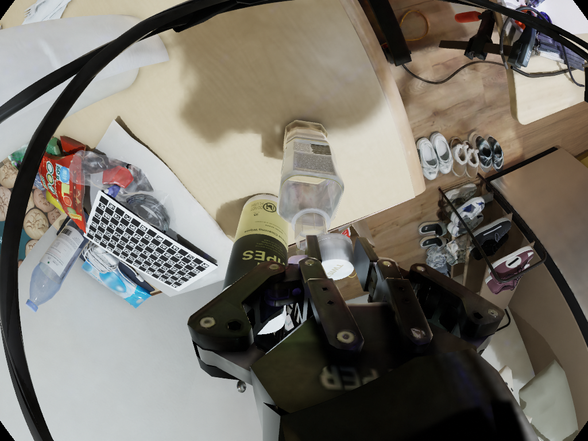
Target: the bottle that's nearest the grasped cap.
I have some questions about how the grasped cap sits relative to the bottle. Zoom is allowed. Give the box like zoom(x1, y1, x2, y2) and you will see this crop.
zoom(280, 210, 390, 320)
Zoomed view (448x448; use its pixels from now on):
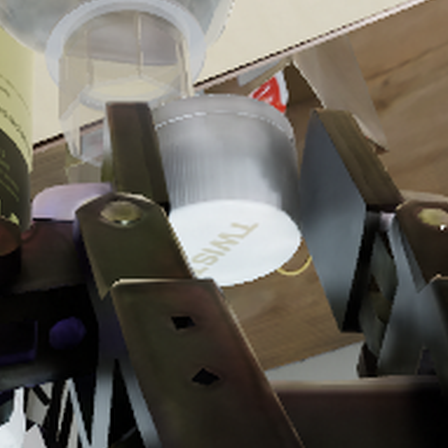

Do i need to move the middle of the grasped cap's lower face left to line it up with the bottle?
Yes

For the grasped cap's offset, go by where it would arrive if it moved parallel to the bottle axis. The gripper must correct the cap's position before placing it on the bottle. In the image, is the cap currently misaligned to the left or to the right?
To the right

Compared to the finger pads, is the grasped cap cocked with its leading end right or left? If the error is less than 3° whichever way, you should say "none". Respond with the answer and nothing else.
none

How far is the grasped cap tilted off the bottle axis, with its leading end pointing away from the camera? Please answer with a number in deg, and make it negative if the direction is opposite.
-7

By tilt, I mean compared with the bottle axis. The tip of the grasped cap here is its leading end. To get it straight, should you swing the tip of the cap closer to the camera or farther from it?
farther
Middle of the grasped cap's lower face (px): (207, 147)
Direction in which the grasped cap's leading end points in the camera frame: [0.00, -0.73, 0.68]
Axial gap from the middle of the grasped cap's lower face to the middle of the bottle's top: 6.0 mm
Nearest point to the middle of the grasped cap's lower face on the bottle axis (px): (131, 149)
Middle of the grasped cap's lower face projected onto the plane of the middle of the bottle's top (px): (204, 125)
